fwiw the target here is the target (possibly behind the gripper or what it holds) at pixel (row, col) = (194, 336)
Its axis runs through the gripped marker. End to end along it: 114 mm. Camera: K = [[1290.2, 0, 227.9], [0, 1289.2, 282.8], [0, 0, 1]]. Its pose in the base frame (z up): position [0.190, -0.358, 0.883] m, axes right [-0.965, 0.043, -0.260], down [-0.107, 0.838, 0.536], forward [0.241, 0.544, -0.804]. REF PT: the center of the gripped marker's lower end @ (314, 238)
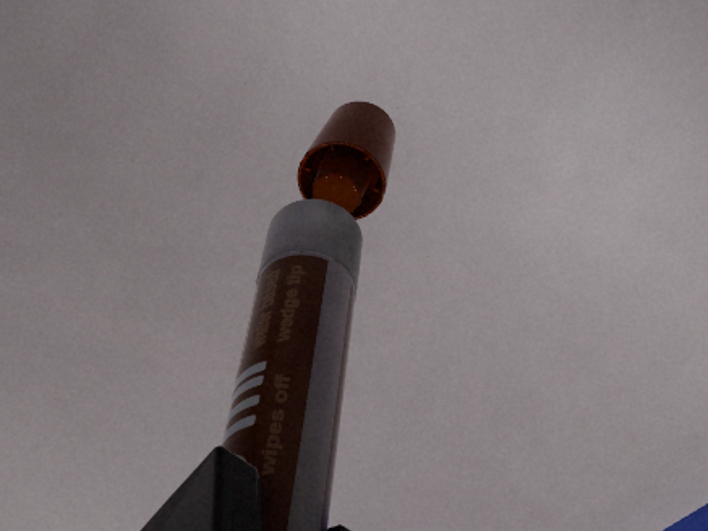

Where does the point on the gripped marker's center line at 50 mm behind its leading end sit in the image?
(283, 424)

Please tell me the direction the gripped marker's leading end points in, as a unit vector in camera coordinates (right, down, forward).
[0.15, -0.60, 0.79]

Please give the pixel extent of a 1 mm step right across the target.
5.1

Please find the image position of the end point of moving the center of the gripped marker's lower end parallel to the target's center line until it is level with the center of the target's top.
(337, 182)

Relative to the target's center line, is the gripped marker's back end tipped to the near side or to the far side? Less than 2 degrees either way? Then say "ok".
ok

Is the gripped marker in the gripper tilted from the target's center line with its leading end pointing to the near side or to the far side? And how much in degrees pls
near side, 1 degree

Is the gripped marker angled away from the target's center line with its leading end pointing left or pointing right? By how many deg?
left, 7 degrees

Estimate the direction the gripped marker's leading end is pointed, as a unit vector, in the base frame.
[0.11, -0.06, -0.99]

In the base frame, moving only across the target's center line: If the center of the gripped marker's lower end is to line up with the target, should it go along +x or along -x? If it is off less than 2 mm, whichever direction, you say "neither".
neither

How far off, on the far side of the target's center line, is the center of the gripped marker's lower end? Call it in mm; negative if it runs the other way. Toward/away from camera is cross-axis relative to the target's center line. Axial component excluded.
-2.8

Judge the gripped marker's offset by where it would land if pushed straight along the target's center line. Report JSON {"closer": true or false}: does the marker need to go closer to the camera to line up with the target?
{"closer": false}

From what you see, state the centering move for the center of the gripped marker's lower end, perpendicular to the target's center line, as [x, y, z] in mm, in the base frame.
[0.3, 2.8, 0.0]
